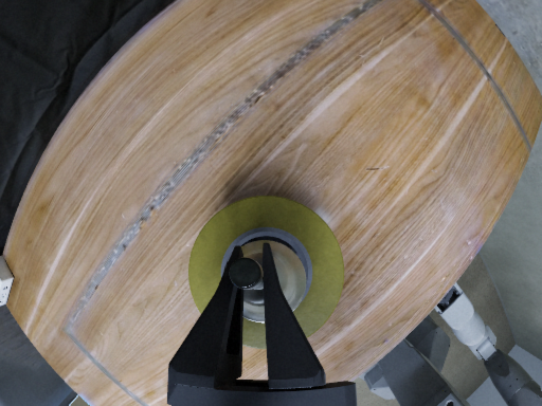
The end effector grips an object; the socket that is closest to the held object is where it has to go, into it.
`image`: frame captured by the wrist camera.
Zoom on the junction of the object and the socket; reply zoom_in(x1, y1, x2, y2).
zoom_in(190, 190, 360, 360)
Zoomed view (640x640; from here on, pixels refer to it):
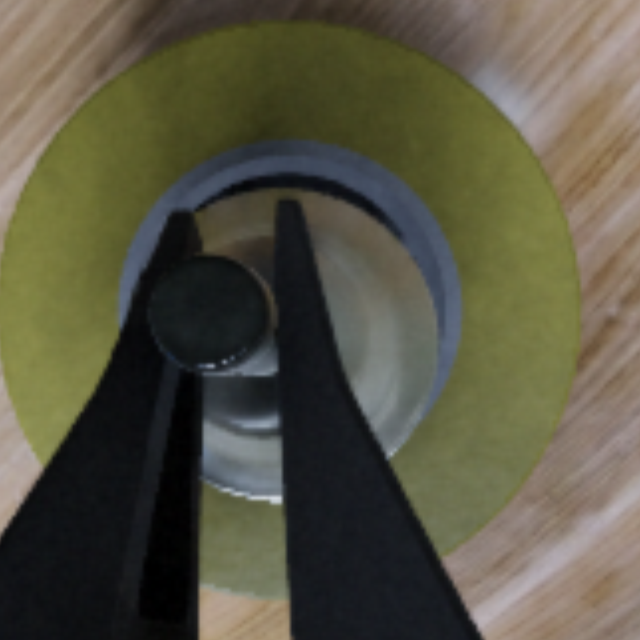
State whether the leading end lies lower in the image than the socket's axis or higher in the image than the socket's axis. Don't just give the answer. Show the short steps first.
Leading end at [279, 344], socket at [290, 309]
Gap along the axis ≈ 13.6 mm
Pushed straight in, it lands at [279, 342]
Its miss has a component of 32.6 px down in the image
Scale that way ≈ 3.79 px/mm
Offset = 32.6 / 3.79 = 8.6 mm
=> lower
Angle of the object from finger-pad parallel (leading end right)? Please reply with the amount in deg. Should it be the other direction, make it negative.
1
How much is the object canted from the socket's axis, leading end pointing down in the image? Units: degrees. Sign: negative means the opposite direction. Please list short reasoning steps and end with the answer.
Leading end at [279, 344]
50 mm back along its center line: [261, 337]
If it were straight, that would be at [281, 352]
The difference has a component of 14.7 px up in the image
At about 5.13 px/mm, that's 14.7 / 5.13 = 2.9 mm
Its back end leans asin(2.9 / 50) = 3° that way, so its leading end points down in the image
=> 3
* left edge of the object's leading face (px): [124, 340]
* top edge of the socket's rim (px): [291, 155]
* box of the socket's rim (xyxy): [134, 155, 445, 464]
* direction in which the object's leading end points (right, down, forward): [0.04, 0.34, 0.94]
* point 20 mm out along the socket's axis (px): [292, 309]
